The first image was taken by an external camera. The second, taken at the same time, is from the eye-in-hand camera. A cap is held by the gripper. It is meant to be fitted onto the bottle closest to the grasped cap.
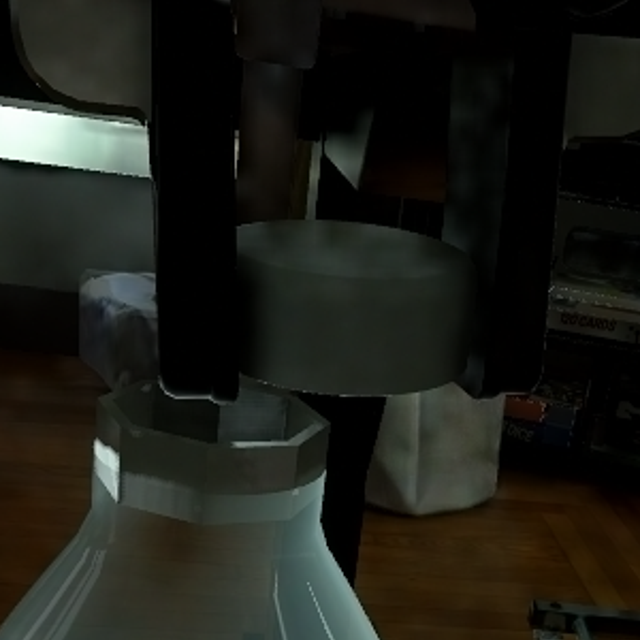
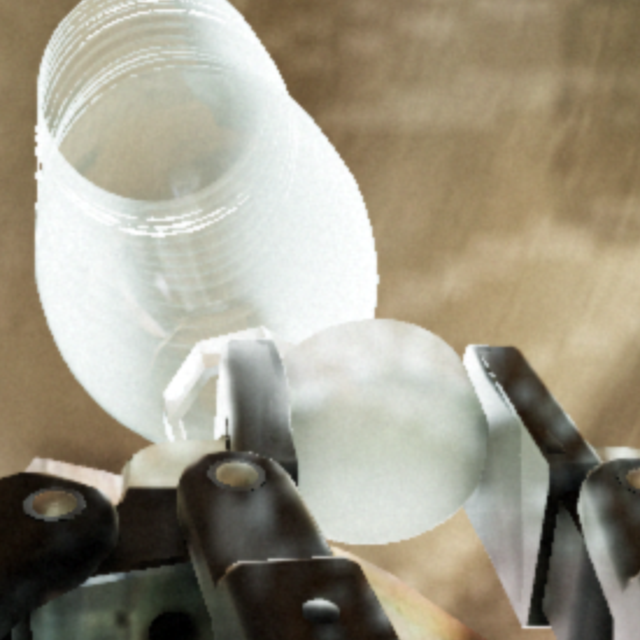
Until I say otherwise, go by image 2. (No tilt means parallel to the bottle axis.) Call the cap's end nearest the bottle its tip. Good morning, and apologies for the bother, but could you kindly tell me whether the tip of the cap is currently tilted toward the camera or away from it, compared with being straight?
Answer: Toward
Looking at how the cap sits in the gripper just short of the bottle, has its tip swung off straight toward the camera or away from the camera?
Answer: Its tip has swung 3° toward the camera.
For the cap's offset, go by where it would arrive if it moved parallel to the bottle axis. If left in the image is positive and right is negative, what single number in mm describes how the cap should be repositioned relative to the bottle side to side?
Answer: +15 mm
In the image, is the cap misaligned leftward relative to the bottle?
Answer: No
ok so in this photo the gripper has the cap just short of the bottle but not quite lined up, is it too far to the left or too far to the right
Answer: too far to the right
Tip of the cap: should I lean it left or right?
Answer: Left.
